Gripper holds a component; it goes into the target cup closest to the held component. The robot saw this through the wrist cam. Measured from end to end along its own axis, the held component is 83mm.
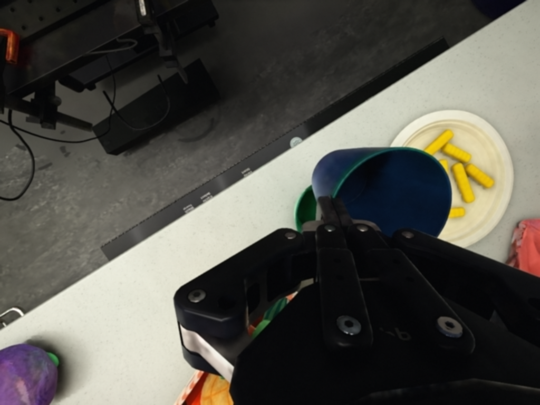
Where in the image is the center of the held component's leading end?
(339, 178)
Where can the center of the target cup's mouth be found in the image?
(335, 216)
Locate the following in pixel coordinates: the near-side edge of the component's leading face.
(312, 173)
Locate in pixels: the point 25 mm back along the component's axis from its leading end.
(351, 186)
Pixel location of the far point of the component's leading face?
(366, 183)
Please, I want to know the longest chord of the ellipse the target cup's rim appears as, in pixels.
78
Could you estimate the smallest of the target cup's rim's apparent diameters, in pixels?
75
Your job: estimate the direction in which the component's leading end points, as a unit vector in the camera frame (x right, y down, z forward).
[-0.14, -0.33, 0.93]
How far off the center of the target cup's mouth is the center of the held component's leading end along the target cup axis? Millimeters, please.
Can't tell exactly at this size: about 8 to 37 mm. A closer look would help.
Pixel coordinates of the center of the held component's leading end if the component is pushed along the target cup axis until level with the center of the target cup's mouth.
(331, 178)
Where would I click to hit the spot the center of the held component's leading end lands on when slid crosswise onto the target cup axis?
(343, 220)
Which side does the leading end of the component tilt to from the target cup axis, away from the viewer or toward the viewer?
Toward
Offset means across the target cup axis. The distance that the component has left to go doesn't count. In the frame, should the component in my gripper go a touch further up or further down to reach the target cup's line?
down
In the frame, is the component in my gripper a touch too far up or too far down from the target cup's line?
up
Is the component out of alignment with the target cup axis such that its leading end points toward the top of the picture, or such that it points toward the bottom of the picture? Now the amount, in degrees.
14 degrees up
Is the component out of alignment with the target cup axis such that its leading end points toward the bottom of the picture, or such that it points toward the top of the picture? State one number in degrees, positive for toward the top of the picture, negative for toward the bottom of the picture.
14
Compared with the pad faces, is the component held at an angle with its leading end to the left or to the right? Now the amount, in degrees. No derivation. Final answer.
10 degrees left
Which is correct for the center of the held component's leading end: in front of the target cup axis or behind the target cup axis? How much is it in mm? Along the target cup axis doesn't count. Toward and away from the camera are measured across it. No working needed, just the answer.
10.9 mm in front
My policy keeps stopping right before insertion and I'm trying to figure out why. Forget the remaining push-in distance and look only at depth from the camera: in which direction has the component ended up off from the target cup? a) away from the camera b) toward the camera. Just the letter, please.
b
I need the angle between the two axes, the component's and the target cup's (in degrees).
15
